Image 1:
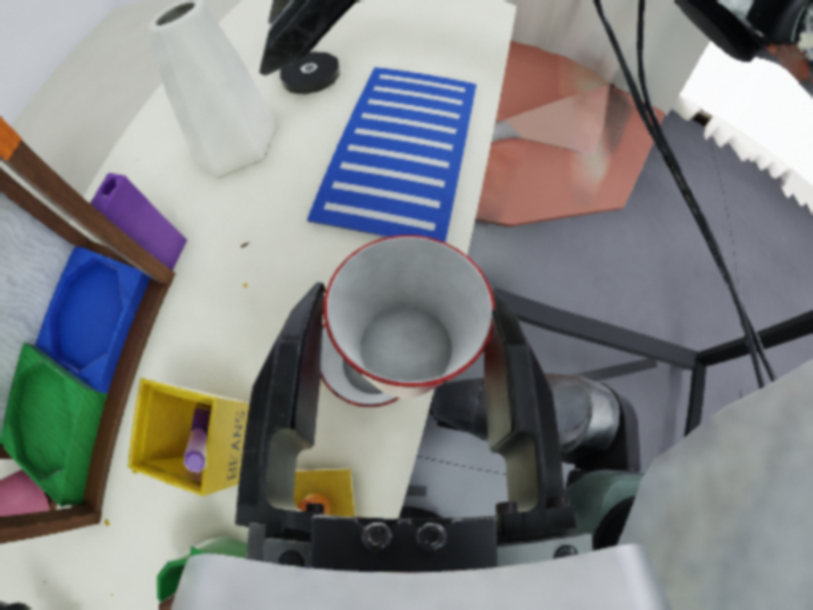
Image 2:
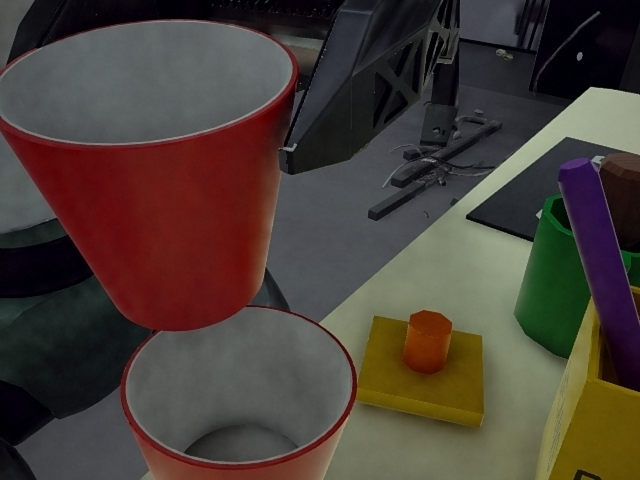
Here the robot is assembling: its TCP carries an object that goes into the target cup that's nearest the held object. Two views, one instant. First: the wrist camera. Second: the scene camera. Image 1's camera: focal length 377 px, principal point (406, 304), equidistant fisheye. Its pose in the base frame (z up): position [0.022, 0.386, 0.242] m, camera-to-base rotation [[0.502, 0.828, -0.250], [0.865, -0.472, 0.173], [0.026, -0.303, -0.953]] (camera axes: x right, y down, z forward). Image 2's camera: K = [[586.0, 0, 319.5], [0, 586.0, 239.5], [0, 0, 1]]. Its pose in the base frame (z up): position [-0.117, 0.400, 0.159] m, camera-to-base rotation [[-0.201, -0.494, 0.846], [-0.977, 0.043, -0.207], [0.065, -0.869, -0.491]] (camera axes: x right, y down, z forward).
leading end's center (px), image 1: (405, 358)
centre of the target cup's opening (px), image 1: (369, 351)
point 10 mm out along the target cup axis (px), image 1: (368, 347)
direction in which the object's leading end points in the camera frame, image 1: [-0.03, 0.48, 0.88]
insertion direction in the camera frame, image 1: [-0.03, 0.30, 0.95]
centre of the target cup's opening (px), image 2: (241, 372)
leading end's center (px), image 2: (189, 275)
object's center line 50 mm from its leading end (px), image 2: (148, 71)
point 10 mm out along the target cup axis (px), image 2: (241, 338)
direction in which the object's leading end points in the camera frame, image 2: [0.00, 0.77, 0.64]
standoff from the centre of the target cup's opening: 18.5 mm
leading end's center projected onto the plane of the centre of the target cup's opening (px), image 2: (192, 337)
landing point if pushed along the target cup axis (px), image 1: (404, 365)
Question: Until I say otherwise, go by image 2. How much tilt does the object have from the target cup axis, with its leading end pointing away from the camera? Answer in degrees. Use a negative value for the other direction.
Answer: 9.4
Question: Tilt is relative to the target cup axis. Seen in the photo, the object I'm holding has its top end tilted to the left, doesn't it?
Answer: Yes
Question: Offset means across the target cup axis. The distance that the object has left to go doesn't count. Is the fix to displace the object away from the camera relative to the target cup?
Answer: No
